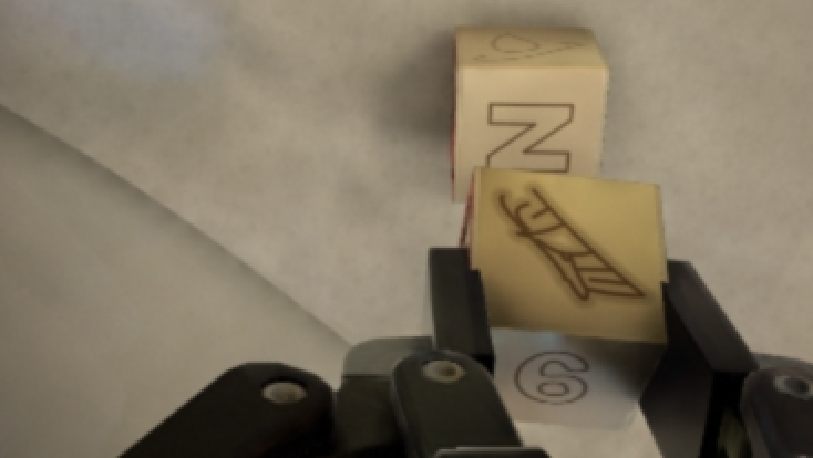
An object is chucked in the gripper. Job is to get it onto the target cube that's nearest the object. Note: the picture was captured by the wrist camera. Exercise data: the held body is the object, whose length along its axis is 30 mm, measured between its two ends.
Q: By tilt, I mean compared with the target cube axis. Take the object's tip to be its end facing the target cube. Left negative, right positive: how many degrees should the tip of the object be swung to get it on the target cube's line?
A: -10°
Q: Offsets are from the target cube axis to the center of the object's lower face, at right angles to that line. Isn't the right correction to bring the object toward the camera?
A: Yes
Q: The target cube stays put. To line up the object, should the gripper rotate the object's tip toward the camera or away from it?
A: Rotate the tip 26° away from the camera.
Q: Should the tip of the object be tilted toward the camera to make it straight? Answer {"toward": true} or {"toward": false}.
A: {"toward": false}
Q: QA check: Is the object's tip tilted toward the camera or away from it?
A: The tip is tilted 26° toward the camera.
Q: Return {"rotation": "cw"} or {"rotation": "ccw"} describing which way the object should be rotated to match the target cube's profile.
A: {"rotation": "ccw"}
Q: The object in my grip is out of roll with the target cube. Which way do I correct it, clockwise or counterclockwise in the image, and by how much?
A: Counterclockwise, by 5°.
